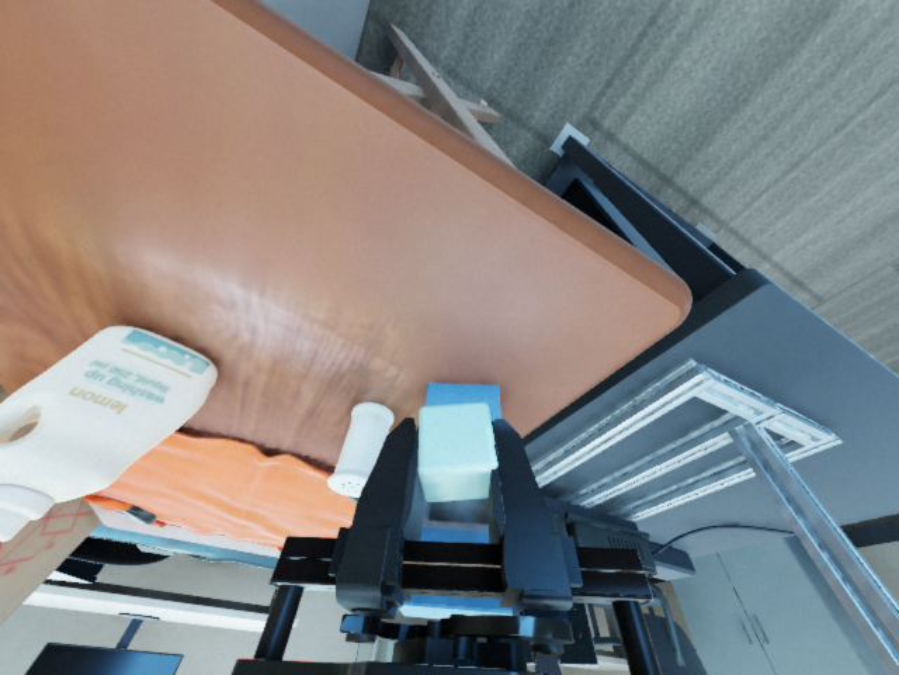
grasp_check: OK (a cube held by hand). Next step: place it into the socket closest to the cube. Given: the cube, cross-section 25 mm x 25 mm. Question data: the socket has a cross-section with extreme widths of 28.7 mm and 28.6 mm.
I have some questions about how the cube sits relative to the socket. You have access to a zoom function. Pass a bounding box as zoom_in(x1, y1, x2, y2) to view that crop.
zoom_in(360, 430, 550, 620)
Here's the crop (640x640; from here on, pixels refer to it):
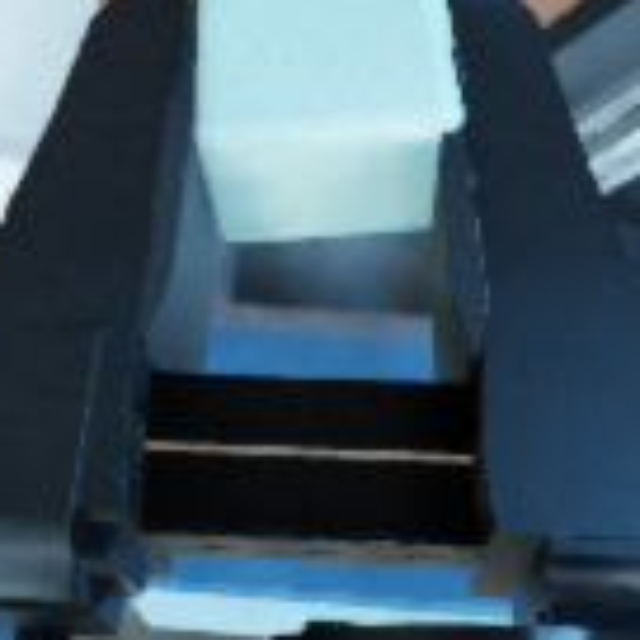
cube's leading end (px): (328, 124)
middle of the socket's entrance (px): (335, 193)
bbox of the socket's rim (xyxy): [217, 88, 444, 317]
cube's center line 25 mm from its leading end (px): (322, 9)
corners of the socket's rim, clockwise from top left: (242, 88), (438, 97), (444, 317), (217, 303)
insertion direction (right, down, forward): [0.03, 0.74, 0.67]
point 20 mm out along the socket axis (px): (333, 125)
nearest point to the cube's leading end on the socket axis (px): (333, 86)
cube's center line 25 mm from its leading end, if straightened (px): (325, 5)
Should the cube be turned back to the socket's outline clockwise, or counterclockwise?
clockwise
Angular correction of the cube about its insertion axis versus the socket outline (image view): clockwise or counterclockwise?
clockwise
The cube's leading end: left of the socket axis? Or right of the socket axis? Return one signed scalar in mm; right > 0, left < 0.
-1
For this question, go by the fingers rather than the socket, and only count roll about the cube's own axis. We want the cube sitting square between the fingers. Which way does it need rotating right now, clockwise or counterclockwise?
It needs rotating clockwise, by 5°.
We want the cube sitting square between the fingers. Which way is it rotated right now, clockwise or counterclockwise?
Right now it's rotated counterclockwise, by 5°.
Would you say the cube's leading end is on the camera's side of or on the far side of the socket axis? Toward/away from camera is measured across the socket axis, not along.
camera's side
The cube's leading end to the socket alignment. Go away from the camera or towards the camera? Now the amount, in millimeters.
away, 5 mm
